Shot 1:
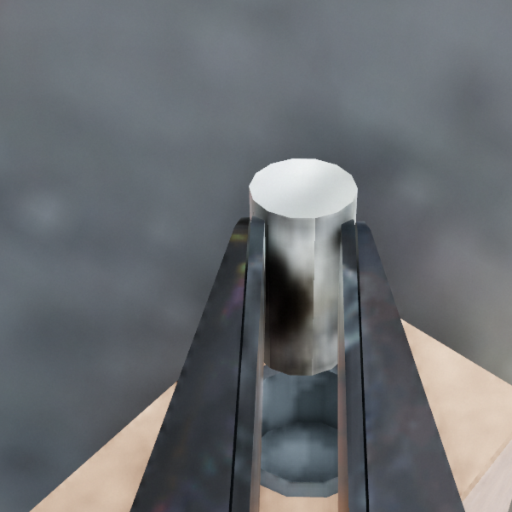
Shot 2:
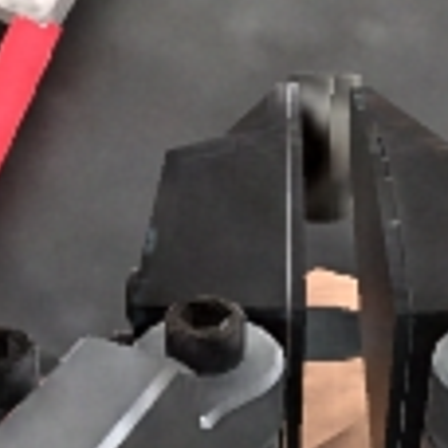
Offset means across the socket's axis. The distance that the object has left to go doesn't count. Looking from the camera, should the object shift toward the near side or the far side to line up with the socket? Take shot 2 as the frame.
Far side

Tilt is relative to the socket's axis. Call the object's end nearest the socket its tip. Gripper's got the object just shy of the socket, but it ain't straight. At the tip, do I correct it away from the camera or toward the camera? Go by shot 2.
Away

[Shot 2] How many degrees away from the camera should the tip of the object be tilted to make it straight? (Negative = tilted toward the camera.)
9°

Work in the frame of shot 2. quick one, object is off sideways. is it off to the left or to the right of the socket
to the left

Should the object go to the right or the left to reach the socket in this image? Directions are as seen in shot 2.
The right
